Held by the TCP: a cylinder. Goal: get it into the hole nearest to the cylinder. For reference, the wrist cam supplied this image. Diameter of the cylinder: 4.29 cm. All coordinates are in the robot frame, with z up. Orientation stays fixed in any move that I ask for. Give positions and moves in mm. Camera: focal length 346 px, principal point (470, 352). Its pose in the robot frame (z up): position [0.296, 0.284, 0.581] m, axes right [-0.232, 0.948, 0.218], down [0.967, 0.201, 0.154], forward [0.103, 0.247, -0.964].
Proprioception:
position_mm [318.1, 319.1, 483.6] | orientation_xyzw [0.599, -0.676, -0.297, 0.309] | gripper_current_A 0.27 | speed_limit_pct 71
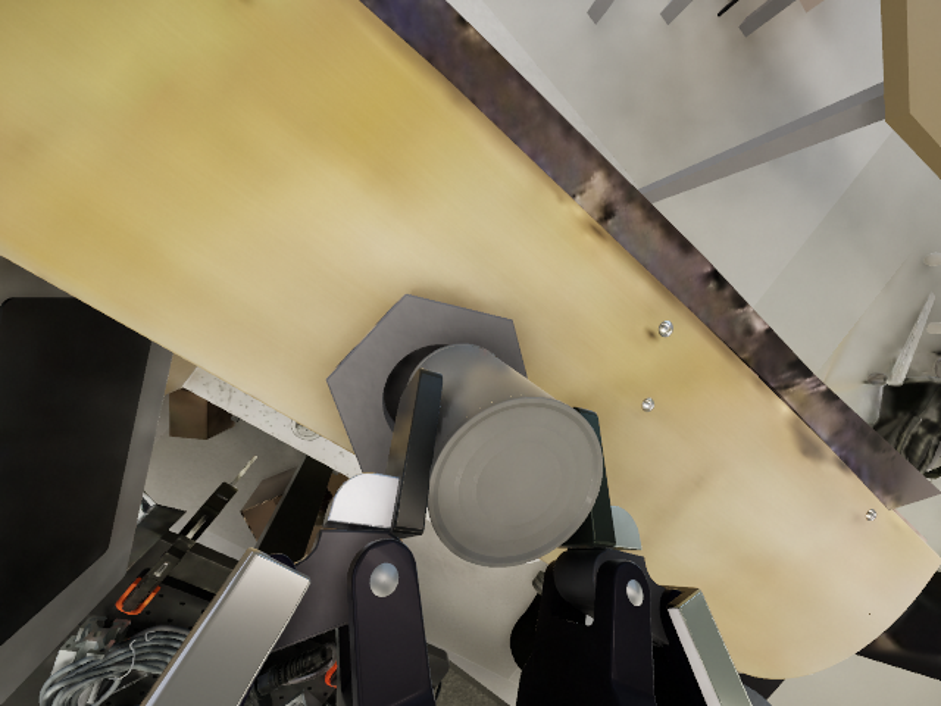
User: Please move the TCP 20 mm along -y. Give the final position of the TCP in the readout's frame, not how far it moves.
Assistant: [318.1, 299.1, 483.6]
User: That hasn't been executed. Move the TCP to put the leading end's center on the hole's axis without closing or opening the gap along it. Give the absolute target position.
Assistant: [321.6, 312.3, 483.6]
